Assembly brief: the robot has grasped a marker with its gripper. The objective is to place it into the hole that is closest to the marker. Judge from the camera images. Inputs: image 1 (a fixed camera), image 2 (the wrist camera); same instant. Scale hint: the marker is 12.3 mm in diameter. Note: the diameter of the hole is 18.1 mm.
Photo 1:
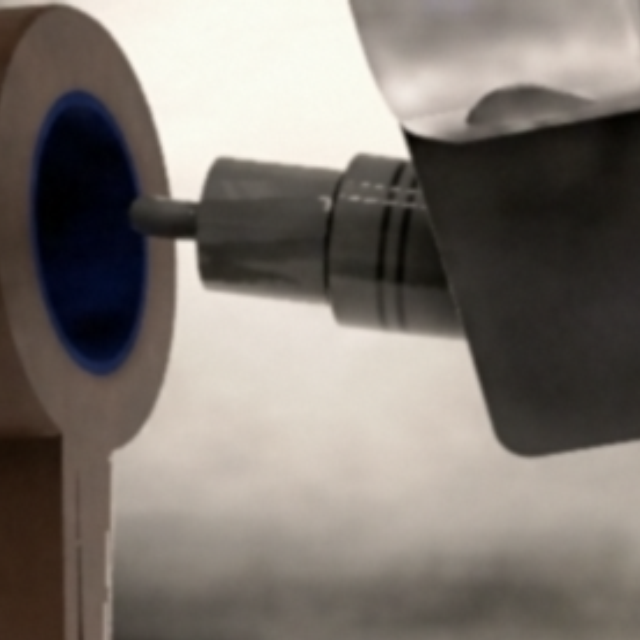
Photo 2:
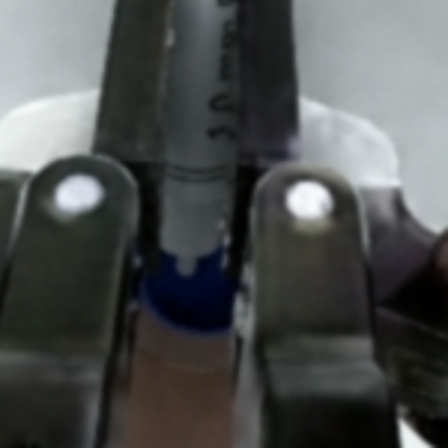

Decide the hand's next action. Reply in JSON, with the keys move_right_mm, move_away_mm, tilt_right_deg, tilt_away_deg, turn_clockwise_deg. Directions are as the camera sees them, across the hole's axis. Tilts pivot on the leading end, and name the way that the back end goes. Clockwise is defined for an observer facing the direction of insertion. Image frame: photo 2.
{"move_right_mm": 3.0, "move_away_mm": 0.3, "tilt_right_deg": 1, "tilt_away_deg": -11, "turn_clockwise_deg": 0}
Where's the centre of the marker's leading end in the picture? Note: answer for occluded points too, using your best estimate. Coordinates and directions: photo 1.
(129, 213)
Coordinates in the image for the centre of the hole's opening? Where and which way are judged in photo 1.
(92, 234)
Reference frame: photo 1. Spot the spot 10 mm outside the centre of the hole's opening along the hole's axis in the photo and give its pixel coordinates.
(221, 227)
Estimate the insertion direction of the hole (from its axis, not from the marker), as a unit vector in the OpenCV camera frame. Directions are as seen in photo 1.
[-0.96, -0.03, 0.29]
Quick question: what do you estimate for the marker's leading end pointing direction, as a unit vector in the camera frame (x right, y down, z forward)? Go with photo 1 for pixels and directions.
[-0.97, -0.16, 0.16]
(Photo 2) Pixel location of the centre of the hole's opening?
(205, 283)
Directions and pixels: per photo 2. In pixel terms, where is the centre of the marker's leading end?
(186, 274)
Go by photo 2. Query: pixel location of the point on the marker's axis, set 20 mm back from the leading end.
(194, 160)
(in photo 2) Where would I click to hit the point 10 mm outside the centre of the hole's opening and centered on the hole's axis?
(210, 236)
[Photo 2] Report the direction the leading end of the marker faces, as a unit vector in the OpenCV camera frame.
[-0.09, 0.91, 0.40]
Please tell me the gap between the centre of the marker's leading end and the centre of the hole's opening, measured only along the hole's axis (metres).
0.002
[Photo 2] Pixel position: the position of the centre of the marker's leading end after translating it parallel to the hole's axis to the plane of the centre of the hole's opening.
(185, 283)
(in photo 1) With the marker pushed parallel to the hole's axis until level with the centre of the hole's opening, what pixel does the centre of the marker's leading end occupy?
(105, 214)
